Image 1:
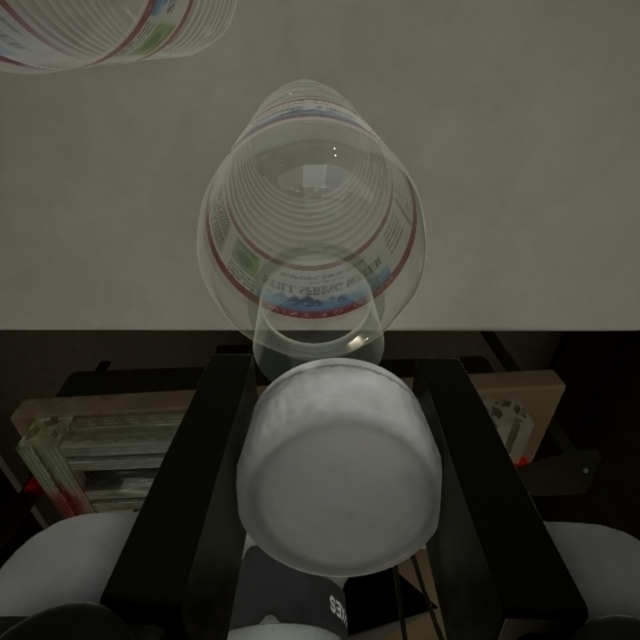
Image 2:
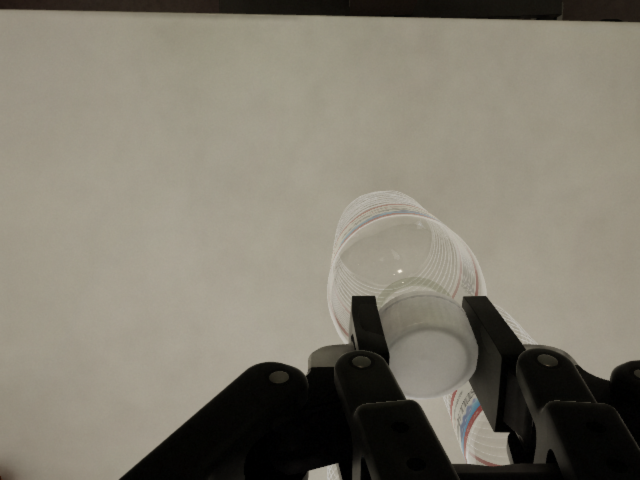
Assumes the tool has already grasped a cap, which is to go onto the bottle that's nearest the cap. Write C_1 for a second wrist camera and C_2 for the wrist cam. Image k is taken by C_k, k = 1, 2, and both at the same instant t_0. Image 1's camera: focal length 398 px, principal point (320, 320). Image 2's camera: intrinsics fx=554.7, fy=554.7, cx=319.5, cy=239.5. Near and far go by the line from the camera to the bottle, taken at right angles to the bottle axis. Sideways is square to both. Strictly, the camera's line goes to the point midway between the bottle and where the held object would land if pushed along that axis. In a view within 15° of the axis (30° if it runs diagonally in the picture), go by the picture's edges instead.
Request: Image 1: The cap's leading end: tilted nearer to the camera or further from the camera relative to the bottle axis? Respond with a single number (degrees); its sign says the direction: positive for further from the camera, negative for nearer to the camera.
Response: 17

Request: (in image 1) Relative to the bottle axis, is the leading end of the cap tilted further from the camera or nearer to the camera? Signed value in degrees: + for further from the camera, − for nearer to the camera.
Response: 17

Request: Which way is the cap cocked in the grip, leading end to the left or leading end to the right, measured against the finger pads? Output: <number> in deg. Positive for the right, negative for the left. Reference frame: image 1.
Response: 0

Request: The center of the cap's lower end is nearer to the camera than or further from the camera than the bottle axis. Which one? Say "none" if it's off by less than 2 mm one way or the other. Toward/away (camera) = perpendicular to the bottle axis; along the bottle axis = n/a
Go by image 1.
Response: further

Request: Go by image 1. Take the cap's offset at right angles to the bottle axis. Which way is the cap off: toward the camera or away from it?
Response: Away from the camera, 6 mm.

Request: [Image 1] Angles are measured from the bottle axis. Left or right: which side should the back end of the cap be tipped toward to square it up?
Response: Right

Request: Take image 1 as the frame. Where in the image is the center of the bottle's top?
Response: (316, 309)

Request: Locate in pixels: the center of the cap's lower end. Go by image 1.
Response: (337, 435)

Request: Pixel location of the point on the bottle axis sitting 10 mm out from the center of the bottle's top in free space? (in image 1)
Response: (318, 337)

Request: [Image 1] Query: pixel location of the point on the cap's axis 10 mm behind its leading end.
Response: (338, 478)

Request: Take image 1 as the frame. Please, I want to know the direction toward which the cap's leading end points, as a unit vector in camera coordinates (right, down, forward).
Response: [0.02, -0.31, 0.95]

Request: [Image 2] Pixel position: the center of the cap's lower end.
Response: (418, 331)

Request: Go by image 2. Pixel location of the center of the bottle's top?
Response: (414, 319)

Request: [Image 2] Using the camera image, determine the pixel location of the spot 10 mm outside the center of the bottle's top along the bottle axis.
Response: (418, 329)

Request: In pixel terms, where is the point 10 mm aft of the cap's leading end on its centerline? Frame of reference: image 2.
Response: (425, 352)

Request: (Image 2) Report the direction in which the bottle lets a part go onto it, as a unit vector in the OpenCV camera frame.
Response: [0.05, -0.17, 0.98]

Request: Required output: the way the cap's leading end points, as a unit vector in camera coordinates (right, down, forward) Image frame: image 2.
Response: [-0.01, -0.44, 0.90]

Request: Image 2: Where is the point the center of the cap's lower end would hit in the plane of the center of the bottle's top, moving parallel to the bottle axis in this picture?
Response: (408, 303)

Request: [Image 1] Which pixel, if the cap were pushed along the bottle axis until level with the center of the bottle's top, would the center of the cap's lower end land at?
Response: (327, 331)

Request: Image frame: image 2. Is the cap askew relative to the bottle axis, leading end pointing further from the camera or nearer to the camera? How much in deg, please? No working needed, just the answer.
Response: 17° nearer

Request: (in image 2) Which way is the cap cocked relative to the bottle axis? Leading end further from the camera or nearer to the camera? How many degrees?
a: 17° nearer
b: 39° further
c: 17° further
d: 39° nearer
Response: a
